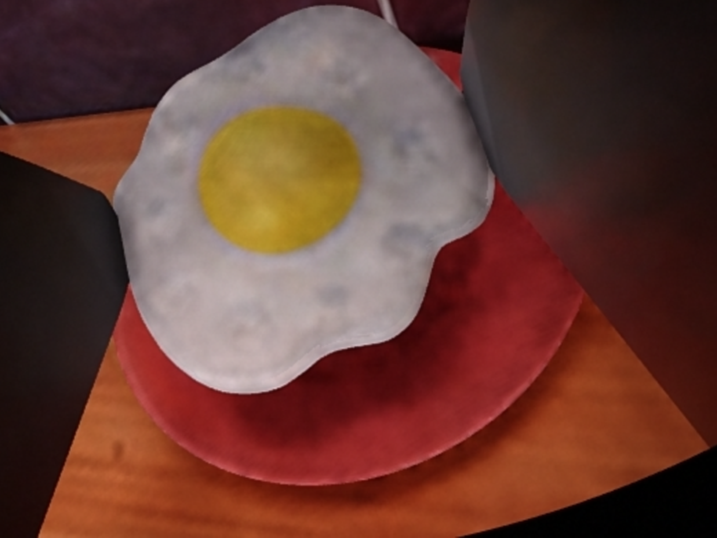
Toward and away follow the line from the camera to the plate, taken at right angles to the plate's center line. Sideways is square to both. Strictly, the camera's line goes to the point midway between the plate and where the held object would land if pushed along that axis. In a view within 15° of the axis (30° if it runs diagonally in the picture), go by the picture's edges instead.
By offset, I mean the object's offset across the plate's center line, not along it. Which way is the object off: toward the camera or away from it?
Toward the camera, 11.0 mm.

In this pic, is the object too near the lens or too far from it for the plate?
Too near

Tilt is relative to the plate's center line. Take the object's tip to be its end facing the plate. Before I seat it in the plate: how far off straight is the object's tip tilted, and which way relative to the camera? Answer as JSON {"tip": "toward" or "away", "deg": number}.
{"tip": "away", "deg": 16.6}

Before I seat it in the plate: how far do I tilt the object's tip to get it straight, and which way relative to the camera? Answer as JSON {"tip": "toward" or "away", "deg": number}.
{"tip": "toward", "deg": 16.6}
